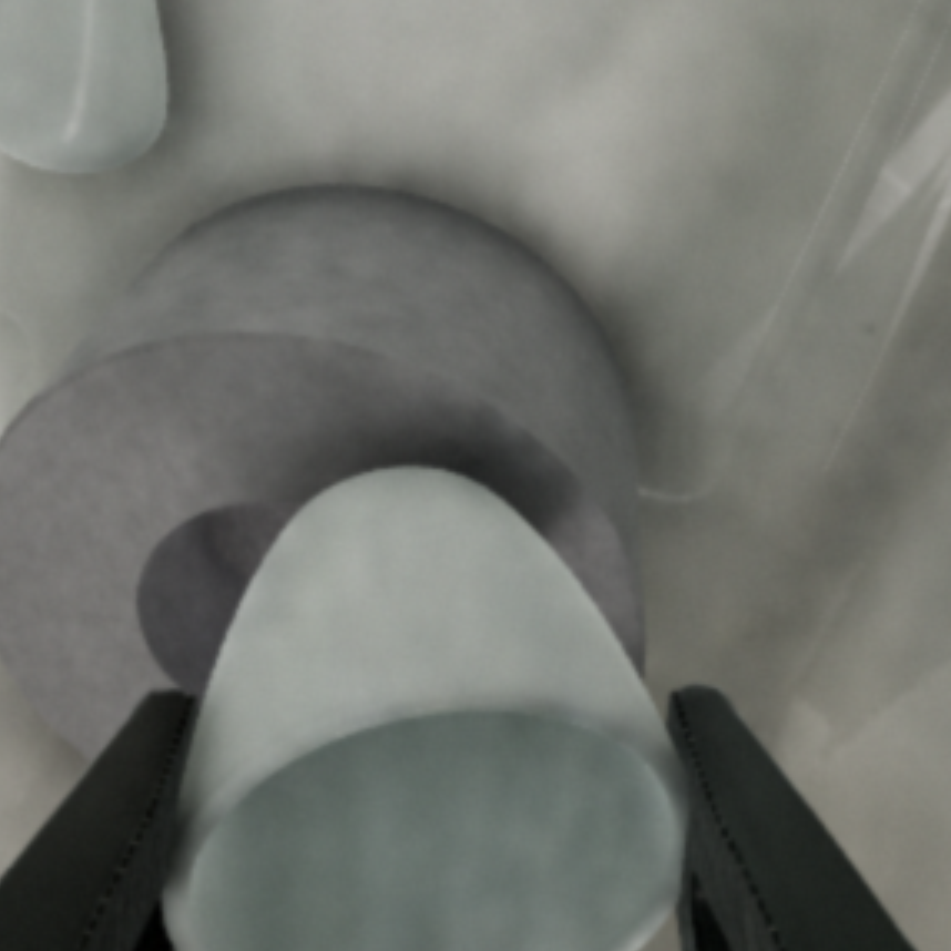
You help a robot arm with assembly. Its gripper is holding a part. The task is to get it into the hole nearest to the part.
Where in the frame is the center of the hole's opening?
[294, 632]
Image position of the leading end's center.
[398, 559]
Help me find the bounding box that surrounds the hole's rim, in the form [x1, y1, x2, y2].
[136, 501, 456, 747]
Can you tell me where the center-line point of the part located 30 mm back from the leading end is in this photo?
[429, 803]
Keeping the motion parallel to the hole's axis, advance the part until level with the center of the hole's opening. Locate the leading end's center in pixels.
[405, 530]
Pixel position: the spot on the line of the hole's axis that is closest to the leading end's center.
[284, 663]
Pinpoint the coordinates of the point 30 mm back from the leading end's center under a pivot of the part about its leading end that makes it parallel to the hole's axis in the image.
[338, 802]
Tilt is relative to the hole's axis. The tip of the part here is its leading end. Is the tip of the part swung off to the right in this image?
No.
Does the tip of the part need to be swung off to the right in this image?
Yes.
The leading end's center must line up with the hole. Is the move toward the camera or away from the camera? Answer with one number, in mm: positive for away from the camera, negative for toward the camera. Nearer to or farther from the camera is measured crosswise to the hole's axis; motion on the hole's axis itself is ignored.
21.5
